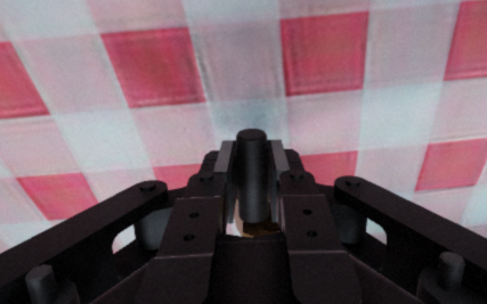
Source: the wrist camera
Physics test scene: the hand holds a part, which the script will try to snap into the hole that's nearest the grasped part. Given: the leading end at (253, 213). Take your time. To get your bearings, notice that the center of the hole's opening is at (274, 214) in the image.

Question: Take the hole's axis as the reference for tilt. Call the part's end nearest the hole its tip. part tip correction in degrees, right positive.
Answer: 8

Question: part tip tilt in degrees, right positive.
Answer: -8

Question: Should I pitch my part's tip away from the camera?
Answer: Yes.

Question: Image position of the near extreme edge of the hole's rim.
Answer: (278, 230)

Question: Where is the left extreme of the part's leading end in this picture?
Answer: (238, 215)

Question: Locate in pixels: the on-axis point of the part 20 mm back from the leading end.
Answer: (252, 177)

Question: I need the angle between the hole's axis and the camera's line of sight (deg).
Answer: 40

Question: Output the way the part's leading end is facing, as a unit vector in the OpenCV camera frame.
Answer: [0.01, 0.94, 0.34]

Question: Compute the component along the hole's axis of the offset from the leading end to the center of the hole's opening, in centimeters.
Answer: 0.2

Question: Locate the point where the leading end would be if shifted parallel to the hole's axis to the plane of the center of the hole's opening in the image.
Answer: (254, 216)
